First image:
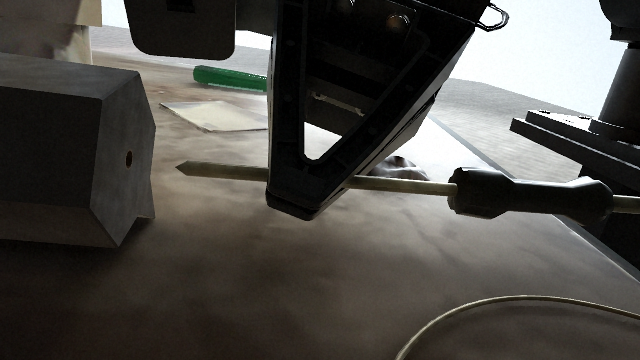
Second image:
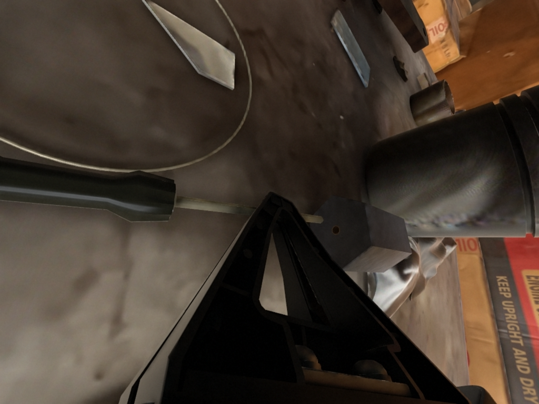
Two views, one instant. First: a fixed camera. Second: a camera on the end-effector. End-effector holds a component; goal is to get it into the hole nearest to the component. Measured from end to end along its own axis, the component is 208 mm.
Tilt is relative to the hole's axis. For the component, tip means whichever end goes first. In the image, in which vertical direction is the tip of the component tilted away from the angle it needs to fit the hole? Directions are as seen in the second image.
Up
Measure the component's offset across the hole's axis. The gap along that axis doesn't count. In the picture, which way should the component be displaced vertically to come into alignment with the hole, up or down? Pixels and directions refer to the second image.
Down
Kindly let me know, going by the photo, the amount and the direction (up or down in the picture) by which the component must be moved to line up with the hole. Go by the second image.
Down, 3.9 mm
